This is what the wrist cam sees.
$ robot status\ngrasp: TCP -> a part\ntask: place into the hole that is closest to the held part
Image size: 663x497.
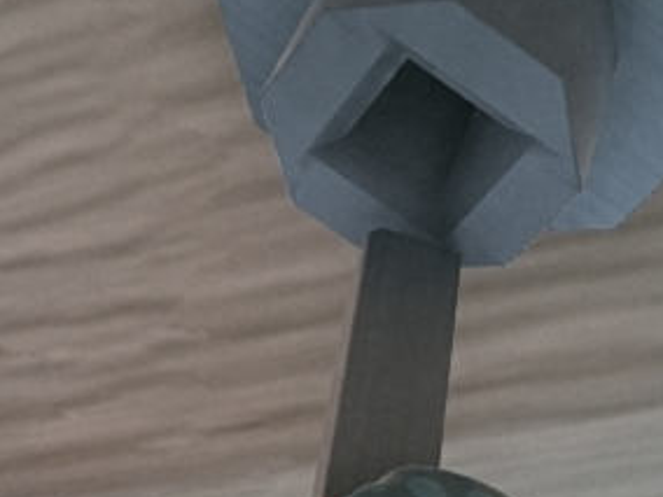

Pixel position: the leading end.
(405, 262)

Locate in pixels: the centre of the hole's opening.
(418, 145)

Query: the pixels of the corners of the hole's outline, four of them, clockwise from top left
(396, 47), (527, 139), (439, 235), (315, 150)

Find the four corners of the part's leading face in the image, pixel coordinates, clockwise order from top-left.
(372, 217), (461, 239), (437, 305), (351, 284)

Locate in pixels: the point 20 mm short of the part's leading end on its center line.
(380, 441)

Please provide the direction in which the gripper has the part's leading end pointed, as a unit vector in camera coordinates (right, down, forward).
[0.12, -0.71, 0.69]

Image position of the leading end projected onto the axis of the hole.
(408, 169)

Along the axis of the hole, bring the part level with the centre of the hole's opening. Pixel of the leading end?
(414, 238)

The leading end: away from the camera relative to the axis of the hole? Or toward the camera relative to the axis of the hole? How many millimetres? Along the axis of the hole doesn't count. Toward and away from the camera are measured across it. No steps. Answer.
away, 8.6 mm

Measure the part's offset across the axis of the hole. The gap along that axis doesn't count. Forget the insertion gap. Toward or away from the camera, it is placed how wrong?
Too far away from the camera

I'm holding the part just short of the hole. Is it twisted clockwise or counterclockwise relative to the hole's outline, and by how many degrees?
Counterclockwise, 19 degrees.

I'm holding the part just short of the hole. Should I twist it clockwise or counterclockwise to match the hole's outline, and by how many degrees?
Clockwise, 19 degrees.

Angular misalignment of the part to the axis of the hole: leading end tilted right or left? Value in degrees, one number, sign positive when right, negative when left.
-8

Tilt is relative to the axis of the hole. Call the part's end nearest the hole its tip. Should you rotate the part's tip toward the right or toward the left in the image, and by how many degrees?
Toward the right, 8°

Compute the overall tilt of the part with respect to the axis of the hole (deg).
8°
